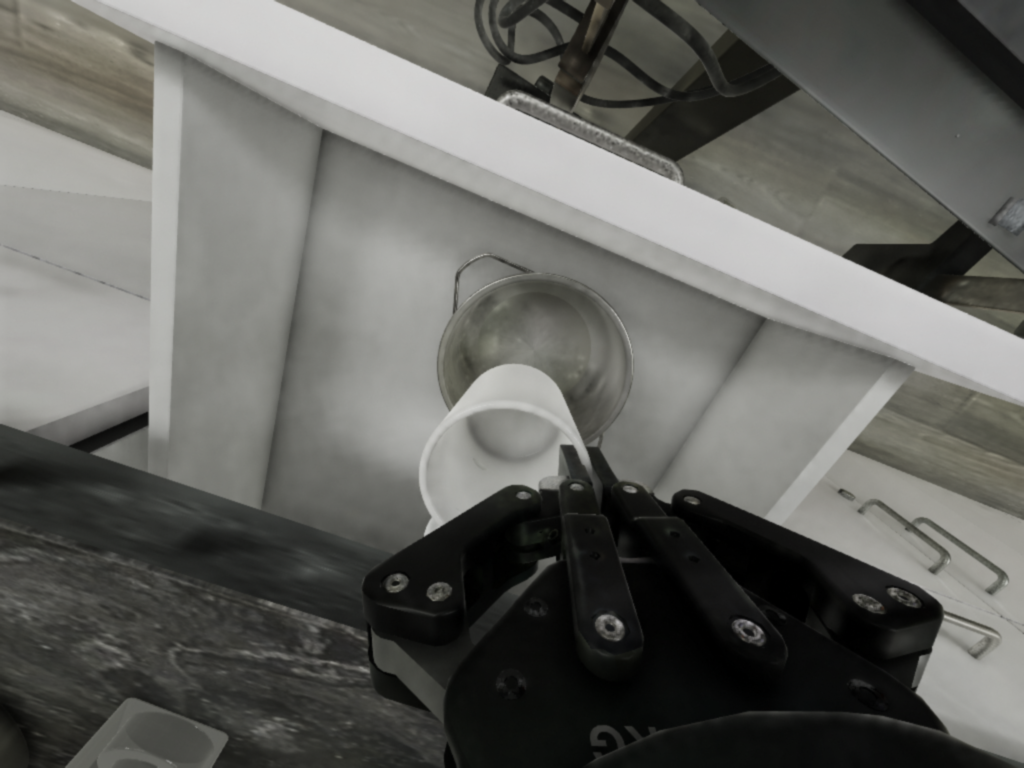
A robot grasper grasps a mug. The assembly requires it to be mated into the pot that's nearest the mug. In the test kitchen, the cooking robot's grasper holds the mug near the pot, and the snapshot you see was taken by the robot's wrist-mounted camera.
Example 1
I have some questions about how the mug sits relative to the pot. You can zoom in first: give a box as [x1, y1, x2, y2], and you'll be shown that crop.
[370, 190, 790, 610]
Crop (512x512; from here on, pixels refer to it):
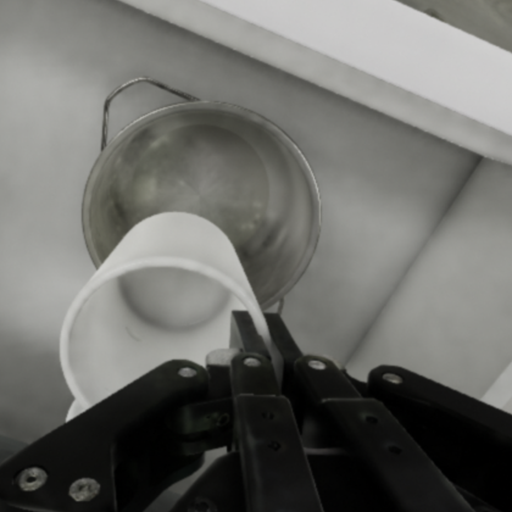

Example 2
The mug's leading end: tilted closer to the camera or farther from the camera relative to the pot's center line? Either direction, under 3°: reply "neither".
farther

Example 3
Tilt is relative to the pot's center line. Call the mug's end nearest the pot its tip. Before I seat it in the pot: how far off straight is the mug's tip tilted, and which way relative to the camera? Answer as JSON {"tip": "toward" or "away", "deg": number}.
{"tip": "away", "deg": 5}

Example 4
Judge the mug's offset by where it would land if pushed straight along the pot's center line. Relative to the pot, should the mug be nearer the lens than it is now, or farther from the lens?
Nearer

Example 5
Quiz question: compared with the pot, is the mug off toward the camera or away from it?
Away from it
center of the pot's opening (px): [199, 225]
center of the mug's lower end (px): [176, 272]
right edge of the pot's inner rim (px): [312, 232]
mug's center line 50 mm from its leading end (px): [170, 315]
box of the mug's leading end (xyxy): [114, 211, 239, 329]
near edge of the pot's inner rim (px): [208, 109]
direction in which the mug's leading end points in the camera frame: [0.05, -0.27, 0.96]
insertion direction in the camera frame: [0.05, -0.36, 0.93]
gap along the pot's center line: 5 mm
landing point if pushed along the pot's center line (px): [176, 268]
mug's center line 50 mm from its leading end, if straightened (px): [170, 325]
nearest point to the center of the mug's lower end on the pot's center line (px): [199, 228]
